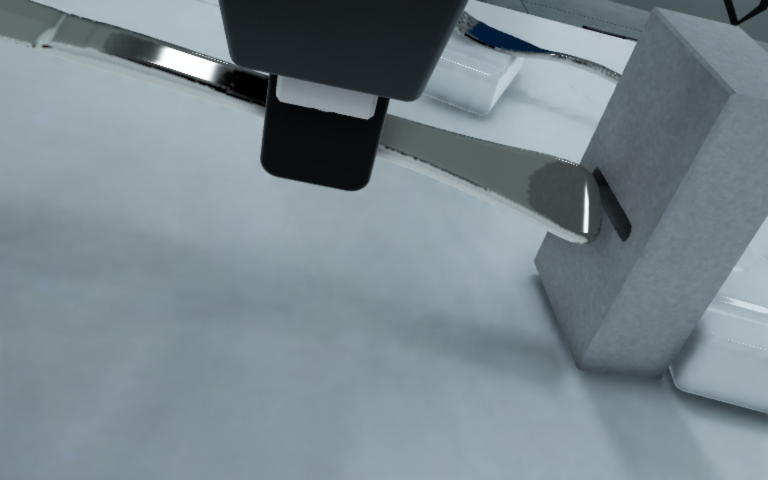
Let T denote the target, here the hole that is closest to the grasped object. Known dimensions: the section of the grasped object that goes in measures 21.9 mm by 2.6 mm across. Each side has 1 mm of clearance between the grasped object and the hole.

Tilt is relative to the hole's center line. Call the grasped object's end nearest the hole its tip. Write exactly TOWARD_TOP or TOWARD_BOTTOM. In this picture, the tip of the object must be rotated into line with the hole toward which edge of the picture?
TOWARD_TOP
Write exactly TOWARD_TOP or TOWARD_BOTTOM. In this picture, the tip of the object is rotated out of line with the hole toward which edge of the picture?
TOWARD_BOTTOM
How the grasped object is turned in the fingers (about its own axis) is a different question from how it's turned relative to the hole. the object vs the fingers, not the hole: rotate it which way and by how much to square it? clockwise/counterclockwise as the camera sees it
counterclockwise, 4.9°
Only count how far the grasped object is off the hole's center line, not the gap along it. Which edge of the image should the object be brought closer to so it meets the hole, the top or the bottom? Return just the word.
top
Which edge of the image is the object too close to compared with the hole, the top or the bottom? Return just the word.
bottom
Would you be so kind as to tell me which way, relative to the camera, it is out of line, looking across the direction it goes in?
Toward the camera
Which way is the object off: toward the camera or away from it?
Toward the camera, 1.3 mm.
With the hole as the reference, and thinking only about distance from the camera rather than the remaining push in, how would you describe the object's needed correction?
Further from the camera
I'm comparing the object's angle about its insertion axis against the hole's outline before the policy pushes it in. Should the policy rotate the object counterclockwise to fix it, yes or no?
Yes.
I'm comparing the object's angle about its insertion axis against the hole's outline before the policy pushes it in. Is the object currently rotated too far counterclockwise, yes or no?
No.
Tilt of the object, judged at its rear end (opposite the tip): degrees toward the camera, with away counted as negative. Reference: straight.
-4.4°
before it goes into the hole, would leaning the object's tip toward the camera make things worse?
yes
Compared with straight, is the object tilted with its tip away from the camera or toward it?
It's tilted with its tip toward the camera.
